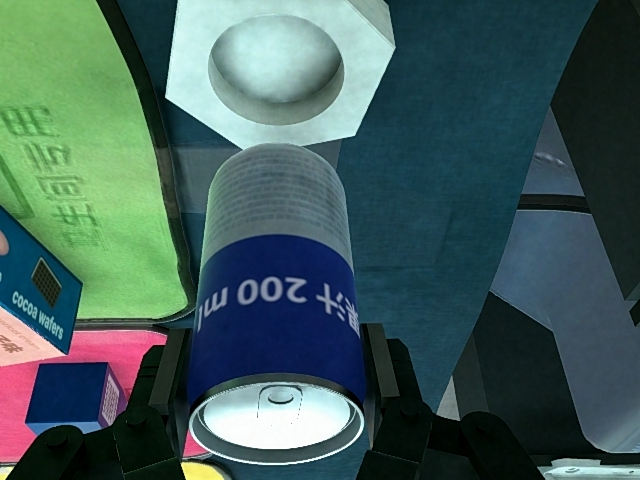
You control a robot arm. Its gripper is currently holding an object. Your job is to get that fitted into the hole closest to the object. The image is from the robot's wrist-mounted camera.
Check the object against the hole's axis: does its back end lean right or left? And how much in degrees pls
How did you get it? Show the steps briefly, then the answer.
Leading end at x=277, y=187
50 mm back along its center line: x=277, y=283
If it were straight, that would be at x=276, y=292
The difference has a component of 0.8 px right
At about 2.84 px/mm, that's 0.8 / 2.84 = 0.3 mm
Its back end leans asin(0.3 / 50) = 0° that way
=> 0 degrees
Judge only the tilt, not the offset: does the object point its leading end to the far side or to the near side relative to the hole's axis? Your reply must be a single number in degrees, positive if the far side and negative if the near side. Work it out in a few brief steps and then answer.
If it were straight, the object would be seen about 48° from end-on
It's seen about 42° from end-on
Its back end leans 48 - 42 = 6° to the near side, so its leading end points to the far side
=> 6
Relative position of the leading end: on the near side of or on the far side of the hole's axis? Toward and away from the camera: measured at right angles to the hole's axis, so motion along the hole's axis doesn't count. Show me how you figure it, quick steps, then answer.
Leading end at x=277, y=187, hole at x=276, y=74
Gap along the axis ≈ 34.5 mm
Pushed straight in, it lands at x=278, y=128
Its miss has a component of 54.1 px to the far side
Scale that way ≈ 1.86 px/mm
Offset = 54.1 / 1.86 = 29.1 mm
=> far side
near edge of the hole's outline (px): x=277, y=13
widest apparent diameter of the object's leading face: 118 px
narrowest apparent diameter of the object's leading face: 87 px
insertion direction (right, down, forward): [-0.03, -0.80, 0.60]
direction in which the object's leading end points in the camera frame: [-0.04, -0.73, 0.68]
